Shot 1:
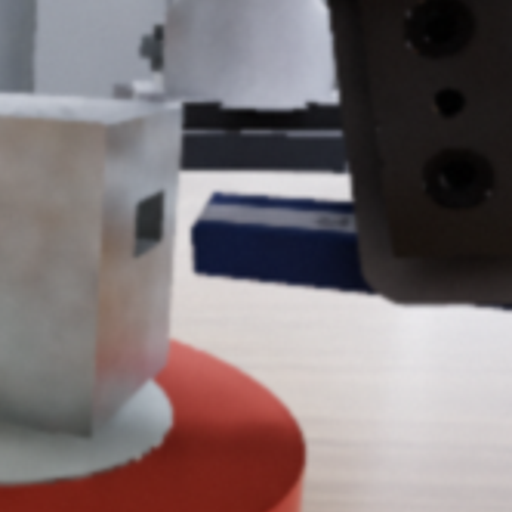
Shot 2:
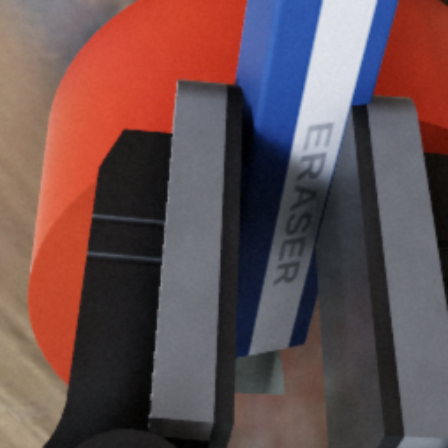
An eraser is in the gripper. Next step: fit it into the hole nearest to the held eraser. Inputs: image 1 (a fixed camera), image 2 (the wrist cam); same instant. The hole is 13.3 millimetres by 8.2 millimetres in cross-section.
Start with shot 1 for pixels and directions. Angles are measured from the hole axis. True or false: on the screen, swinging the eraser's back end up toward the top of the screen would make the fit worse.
True
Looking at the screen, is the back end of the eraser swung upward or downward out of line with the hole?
upward
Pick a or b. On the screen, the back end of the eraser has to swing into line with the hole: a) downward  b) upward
a
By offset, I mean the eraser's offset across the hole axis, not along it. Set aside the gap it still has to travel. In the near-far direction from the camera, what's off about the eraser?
It's too near the camera.
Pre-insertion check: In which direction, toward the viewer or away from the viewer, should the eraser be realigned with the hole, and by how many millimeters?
Away from the viewer, 1.5 mm
